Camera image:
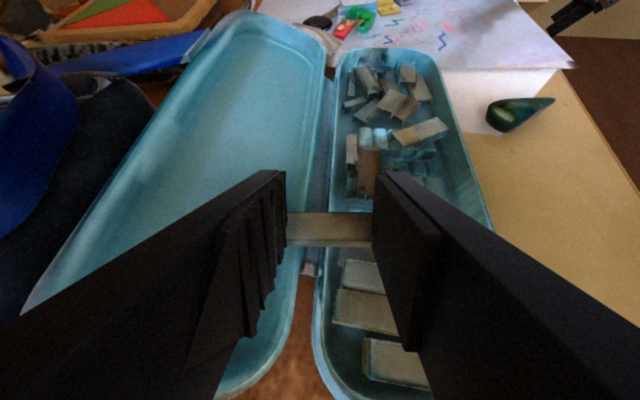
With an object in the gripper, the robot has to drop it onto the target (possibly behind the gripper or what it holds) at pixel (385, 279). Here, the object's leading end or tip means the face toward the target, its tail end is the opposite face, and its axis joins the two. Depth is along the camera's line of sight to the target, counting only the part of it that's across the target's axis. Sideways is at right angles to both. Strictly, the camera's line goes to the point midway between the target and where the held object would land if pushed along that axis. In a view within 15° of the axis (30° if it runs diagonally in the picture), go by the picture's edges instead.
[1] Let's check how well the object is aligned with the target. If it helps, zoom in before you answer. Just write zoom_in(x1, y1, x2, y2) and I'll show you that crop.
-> zoom_in(140, 50, 490, 400)
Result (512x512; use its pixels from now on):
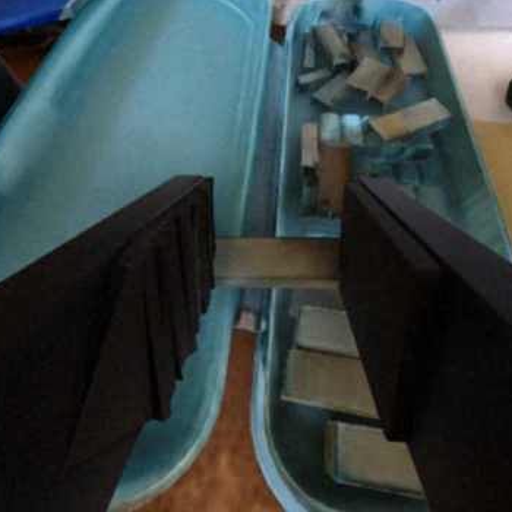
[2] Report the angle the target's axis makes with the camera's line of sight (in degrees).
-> 17.7°
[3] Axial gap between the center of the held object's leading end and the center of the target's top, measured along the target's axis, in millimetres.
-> 7.3 mm
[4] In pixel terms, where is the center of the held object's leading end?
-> [276, 266]
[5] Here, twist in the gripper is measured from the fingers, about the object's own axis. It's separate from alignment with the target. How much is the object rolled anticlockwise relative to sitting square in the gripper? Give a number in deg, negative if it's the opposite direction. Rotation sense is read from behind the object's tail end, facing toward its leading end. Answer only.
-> 1.0
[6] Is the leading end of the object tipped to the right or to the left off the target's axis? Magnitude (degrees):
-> Left, 0.3°
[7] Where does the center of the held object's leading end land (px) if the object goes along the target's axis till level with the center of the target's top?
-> [276, 276]
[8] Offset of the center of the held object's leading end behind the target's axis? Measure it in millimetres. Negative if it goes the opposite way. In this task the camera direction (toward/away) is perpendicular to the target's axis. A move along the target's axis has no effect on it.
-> 6.8
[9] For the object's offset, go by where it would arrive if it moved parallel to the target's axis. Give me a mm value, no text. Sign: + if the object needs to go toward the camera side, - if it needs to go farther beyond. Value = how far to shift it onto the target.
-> 6.8
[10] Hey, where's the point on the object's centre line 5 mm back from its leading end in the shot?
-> [276, 259]
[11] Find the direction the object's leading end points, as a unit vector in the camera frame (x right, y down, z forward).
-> [0.03, 0.51, 0.86]
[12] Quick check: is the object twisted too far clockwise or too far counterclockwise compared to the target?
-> counterclockwise
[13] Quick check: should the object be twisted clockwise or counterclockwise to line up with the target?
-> clockwise
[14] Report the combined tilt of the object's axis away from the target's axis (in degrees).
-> 0.5°
